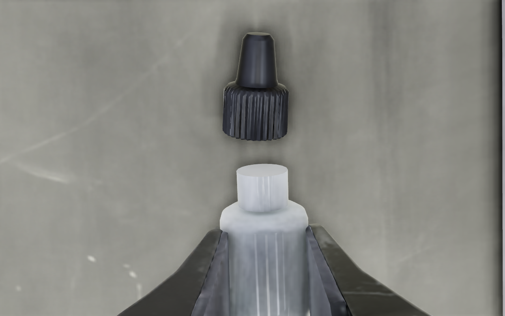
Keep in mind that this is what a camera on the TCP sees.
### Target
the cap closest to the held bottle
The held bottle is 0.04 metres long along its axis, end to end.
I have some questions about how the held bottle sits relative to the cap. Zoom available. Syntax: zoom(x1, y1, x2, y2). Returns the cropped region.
zoom(140, 16, 440, 316)
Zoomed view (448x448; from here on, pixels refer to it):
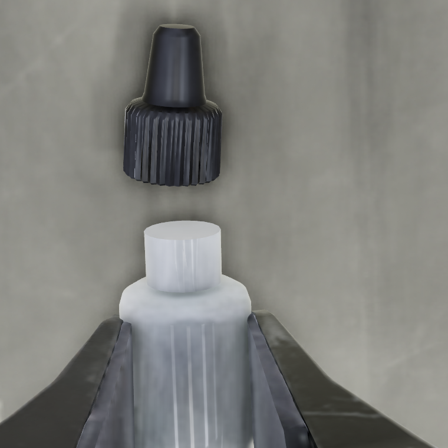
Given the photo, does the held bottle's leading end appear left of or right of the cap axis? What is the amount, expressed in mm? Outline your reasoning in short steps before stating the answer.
Leading end at (182, 229), cap at (171, 173)
Gap along the axis ≈ 6.1 mm
Pushed straight in, it lands at (184, 192)
Its miss has a component of 13.6 px right
Scale that way ≈ 6.33 px/mm
Offset = 13.6 / 6.33 = 2.1 mm
Final answer: right, 2.1 mm
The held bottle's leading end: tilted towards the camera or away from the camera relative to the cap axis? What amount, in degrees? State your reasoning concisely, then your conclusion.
Leading end at (182, 229)
30 mm back along its center line: (188, 408)
If it were straight, that would be at (173, 400)
The difference has a component of 8.9 px towards the camera
At about 3.19 px/mm, that's 8.9 / 3.19 = 2.8 mm
Its back end leans asin(2.8 / 30) = 5° that way, so its leading end points away from the camera
Final answer: away, 5°
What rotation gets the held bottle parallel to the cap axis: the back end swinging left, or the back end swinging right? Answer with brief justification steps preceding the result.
Leading end at (182, 229)
30 mm back along its center line: (188, 408)
If it were straight, that would be at (173, 400)
The difference has a component of 14.6 px right
At about 6.09 px/mm, that's 14.6 / 6.09 = 2.4 mm
Its back end leans asin(2.4 / 30) = 5° that way, so its leading end points left
Final answer: left
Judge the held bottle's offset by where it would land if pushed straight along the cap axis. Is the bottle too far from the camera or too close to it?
Too close to the camera, by 9.7 mm.
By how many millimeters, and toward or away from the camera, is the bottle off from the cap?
9.7 mm toward the camera.
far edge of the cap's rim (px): (172, 162)
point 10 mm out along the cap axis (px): (168, 231)
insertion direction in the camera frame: [0.04, -0.95, -0.32]
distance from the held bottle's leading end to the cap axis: 9.9 mm
